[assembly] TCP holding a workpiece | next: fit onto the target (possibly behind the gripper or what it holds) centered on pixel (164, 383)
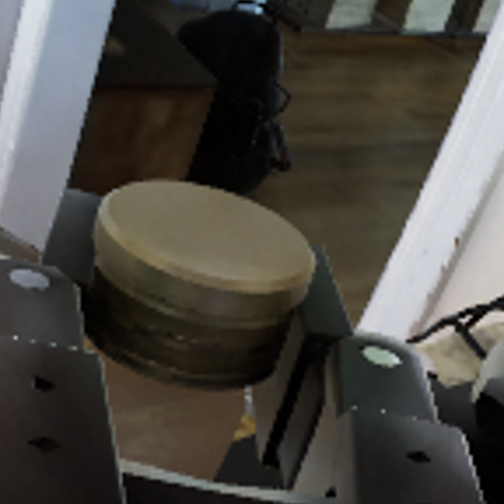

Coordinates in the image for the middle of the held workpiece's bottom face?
[179, 327]
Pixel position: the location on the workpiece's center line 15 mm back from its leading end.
[206, 239]
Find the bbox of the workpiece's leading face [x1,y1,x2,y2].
[74, 272, 281, 391]
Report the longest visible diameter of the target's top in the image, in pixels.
170 px
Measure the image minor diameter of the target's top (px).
113 px
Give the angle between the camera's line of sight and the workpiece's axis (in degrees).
60°
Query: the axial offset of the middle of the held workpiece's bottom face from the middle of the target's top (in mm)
8 mm
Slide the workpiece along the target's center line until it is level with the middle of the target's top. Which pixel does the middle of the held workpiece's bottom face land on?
[164, 365]
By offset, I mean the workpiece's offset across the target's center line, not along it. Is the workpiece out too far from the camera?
Yes
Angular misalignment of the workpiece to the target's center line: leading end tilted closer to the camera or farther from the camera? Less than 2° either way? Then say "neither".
Closer
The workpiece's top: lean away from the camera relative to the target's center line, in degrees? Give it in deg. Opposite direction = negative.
9
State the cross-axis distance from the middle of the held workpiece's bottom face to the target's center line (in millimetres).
4 mm
